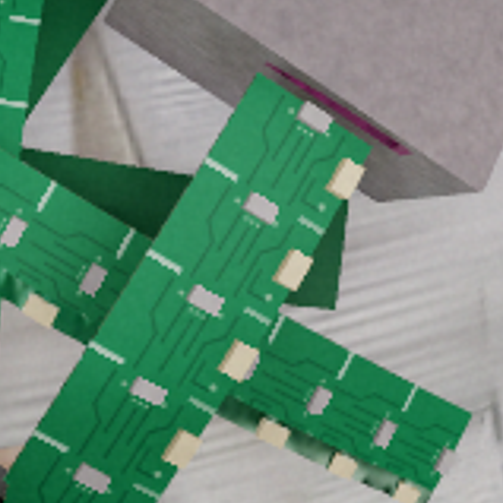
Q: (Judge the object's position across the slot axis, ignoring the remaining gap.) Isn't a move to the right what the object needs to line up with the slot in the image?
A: Yes

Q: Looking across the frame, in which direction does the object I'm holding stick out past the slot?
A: To the left.

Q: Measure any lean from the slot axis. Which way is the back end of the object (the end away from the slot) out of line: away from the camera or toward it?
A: Away from the camera

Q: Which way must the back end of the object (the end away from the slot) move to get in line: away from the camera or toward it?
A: Toward it
